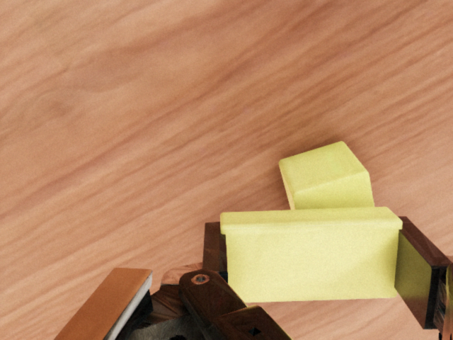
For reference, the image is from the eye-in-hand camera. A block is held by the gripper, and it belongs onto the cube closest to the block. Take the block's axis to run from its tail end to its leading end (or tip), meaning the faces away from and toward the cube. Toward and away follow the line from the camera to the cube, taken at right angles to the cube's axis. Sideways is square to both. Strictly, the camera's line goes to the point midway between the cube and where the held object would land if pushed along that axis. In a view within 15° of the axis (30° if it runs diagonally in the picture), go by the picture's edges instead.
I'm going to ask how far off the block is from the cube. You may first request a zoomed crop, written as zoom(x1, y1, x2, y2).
zoom(183, 70, 453, 340)
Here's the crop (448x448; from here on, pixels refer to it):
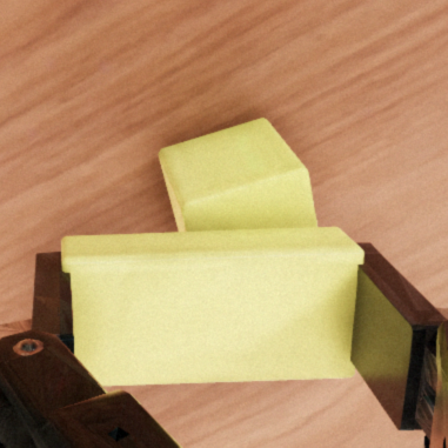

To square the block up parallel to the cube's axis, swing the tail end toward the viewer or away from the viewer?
away

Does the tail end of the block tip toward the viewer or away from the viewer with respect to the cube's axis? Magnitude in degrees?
toward, 11°

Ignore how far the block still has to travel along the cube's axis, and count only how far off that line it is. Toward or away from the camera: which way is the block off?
Away from the camera

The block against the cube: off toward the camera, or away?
away

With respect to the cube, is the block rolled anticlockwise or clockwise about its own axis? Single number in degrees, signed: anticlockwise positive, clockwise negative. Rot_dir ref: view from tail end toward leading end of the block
-16

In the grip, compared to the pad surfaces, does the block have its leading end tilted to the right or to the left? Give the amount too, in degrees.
0°

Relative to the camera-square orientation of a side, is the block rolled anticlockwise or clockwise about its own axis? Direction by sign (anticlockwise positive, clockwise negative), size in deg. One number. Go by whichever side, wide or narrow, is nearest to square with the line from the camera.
-22
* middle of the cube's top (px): [255, 240]
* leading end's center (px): [199, 291]
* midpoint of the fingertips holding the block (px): [196, 277]
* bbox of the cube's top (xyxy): [177, 165, 329, 309]
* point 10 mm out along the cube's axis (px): [268, 265]
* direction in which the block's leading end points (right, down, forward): [-0.02, -0.25, 0.97]
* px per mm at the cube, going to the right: 4.5
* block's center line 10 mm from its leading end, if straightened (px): [209, 318]
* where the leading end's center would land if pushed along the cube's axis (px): [193, 274]
